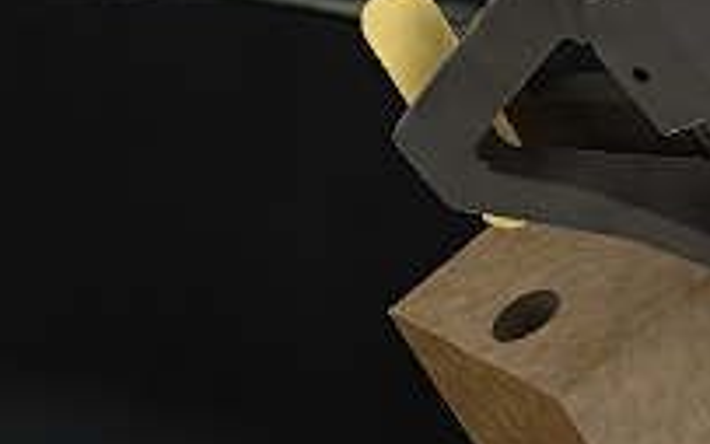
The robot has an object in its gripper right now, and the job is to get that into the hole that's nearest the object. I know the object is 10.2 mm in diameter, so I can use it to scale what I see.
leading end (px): x=523, y=215
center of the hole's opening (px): x=525, y=315
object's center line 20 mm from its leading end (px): x=454, y=104
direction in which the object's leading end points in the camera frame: [0.48, 0.73, 0.49]
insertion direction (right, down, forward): [0.48, 0.73, 0.50]
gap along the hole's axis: 15 mm
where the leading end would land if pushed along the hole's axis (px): x=574, y=294
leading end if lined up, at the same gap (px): x=475, y=237

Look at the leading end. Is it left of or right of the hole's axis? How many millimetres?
7 mm right

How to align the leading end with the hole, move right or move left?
left

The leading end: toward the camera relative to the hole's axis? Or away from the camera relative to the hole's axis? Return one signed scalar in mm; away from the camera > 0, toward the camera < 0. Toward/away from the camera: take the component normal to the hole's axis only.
-2

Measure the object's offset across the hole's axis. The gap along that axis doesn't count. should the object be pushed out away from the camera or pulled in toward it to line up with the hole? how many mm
pushed out away from the camera, 2 mm

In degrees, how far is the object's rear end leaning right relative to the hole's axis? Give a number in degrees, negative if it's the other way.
+0.3
